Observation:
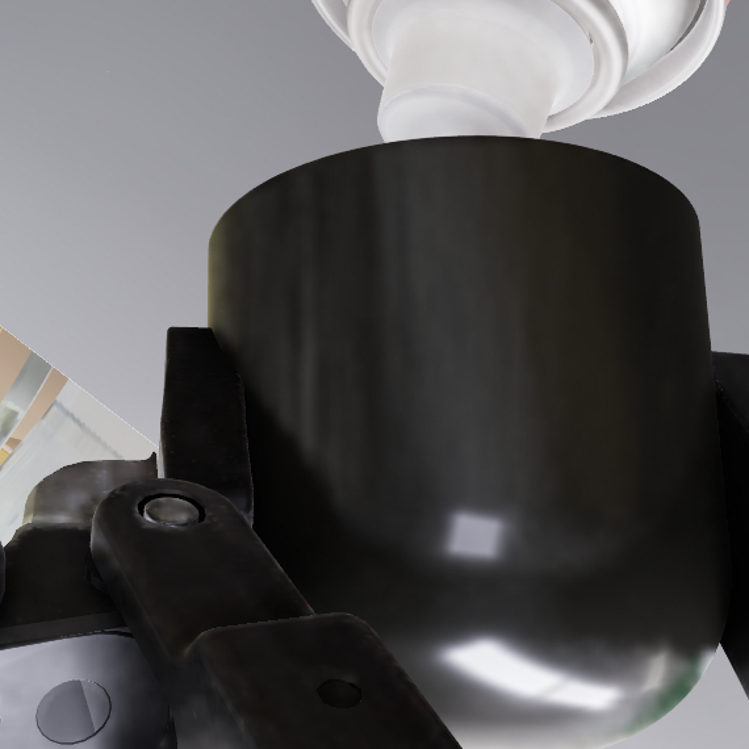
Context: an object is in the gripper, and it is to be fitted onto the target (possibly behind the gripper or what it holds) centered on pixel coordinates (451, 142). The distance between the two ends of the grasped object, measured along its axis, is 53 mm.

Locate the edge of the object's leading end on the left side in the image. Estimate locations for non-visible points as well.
(208, 248)

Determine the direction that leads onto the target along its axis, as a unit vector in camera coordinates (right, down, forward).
[0.32, -0.85, 0.42]

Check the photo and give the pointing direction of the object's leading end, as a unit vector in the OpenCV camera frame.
[0.03, -0.92, 0.38]

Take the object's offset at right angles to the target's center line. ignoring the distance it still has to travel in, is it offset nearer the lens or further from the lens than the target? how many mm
further from the lens, 2.1 mm

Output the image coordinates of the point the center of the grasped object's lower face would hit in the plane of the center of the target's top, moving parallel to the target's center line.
(476, 160)

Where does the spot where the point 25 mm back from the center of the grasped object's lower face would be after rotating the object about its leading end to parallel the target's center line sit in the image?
(386, 456)

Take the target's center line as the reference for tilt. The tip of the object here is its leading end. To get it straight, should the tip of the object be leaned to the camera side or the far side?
Lean it 4° to the far side.

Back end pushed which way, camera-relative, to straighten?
Toward the camera.

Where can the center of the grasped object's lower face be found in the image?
(448, 252)
